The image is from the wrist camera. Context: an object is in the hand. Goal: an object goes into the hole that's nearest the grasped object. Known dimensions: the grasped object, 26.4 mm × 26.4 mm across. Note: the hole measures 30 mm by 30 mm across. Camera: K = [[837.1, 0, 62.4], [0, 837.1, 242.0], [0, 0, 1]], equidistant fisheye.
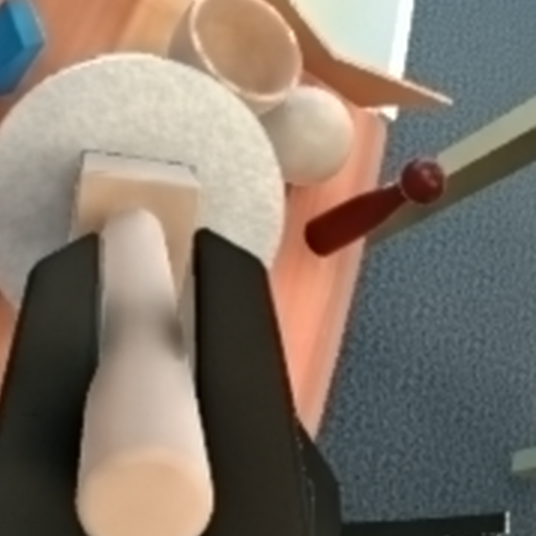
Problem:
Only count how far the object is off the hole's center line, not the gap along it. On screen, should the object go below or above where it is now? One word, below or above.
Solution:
below

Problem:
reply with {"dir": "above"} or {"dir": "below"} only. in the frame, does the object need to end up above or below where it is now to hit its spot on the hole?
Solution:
{"dir": "below"}

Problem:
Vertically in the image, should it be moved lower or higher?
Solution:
Lower

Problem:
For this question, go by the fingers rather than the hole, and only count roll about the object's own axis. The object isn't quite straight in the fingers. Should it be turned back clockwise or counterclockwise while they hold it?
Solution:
It should be turned back counterclockwise, 8 degrees.

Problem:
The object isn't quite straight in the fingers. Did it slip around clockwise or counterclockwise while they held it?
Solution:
It slipped around clockwise, 8 degrees.

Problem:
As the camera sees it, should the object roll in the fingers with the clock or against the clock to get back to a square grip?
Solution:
against the clock
